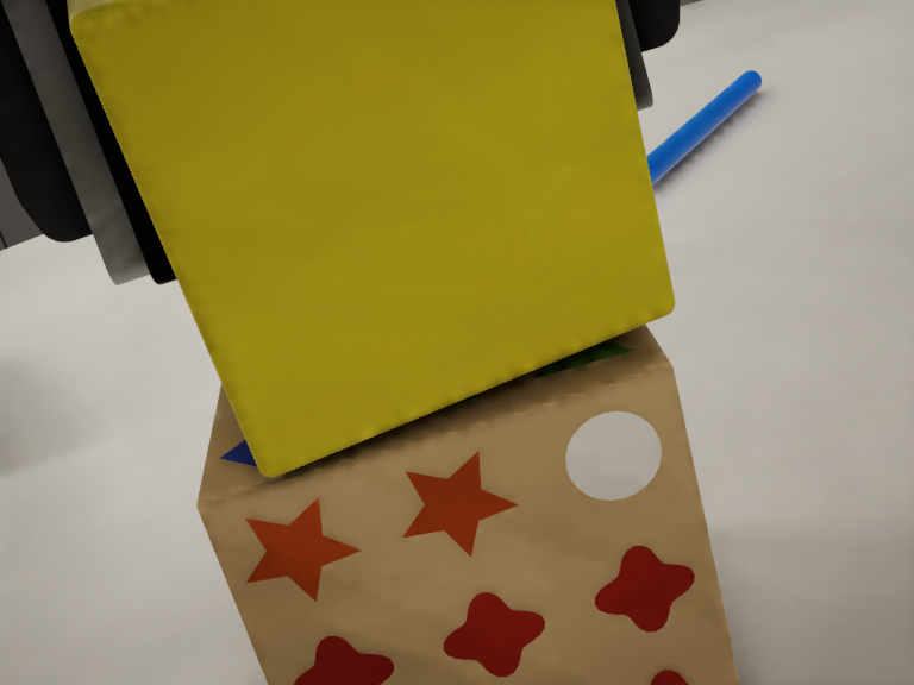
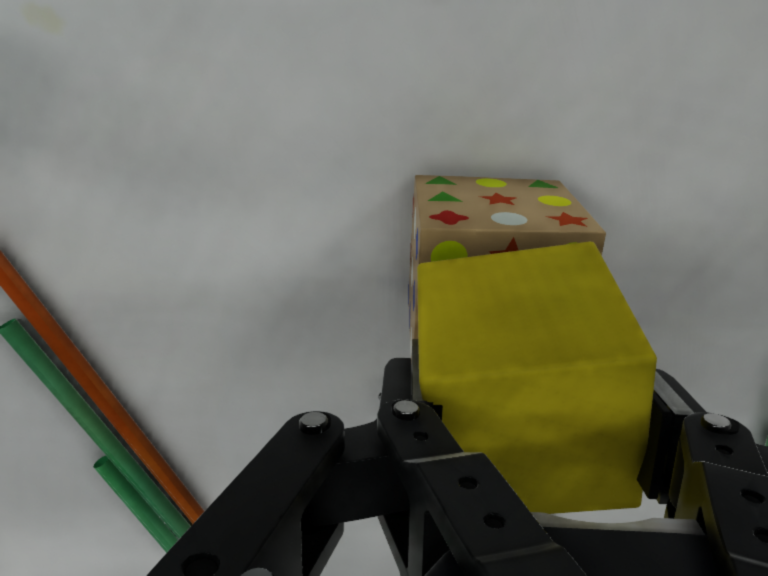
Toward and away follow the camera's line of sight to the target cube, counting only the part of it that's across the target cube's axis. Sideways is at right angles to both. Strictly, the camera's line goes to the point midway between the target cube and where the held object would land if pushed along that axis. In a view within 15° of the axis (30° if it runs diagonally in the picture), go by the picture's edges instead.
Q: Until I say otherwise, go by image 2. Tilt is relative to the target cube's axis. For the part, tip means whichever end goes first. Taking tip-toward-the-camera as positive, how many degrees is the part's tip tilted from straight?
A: 5 degrees
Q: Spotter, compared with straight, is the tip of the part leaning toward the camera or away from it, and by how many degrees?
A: Toward the camera, 5°
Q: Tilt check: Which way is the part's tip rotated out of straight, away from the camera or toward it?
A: The tip is rotated 5° toward the camera.
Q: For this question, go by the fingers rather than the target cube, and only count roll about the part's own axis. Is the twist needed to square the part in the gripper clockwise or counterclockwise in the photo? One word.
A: clockwise
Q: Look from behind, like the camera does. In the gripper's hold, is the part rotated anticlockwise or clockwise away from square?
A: It's rotated anticlockwise by 10 degrees.
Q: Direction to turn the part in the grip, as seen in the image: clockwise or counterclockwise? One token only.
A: clockwise
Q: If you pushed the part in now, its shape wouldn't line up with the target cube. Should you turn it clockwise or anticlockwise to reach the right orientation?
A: Turn it clockwise.
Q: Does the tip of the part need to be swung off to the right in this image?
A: No.
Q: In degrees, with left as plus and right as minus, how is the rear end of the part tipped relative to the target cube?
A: +4°
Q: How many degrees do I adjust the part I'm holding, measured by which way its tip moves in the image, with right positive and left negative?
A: -4°
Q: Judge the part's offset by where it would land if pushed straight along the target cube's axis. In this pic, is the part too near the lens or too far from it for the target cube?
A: Too far
